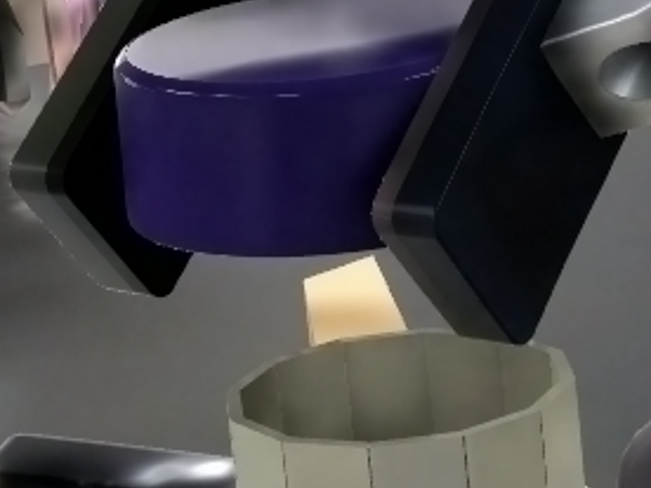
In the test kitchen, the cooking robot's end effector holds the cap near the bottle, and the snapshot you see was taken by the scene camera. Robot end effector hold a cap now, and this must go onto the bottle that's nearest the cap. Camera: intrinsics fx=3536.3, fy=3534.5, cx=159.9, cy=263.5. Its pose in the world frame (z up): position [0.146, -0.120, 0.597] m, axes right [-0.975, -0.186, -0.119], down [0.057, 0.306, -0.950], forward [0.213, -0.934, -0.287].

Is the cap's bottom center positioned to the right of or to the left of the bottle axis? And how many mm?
left, 4 mm
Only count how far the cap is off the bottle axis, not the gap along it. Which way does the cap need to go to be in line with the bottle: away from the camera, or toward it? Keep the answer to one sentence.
It needs to go toward the camera.
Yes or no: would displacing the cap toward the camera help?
Yes
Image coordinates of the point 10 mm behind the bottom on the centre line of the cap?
[323, 100]
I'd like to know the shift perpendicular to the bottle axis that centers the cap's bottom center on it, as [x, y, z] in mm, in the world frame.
[-4.8, 2.0, 0.0]
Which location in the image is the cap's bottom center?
[334, 198]
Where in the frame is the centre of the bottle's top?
[399, 384]
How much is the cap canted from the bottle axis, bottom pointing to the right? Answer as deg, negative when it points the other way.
0
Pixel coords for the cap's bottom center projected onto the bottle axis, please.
[379, 200]
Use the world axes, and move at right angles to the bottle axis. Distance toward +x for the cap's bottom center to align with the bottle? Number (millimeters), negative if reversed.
-5
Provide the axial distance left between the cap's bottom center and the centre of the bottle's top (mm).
19 mm
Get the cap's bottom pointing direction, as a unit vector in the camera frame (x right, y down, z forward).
[0.12, 0.95, 0.29]
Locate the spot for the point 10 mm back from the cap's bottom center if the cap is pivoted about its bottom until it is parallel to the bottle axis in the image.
[323, 100]
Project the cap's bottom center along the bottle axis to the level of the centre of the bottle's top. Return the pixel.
[354, 380]
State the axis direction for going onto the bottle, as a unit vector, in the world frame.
[0.00, 0.00, -1.00]
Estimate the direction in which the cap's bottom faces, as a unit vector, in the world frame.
[0.00, 0.00, -1.00]
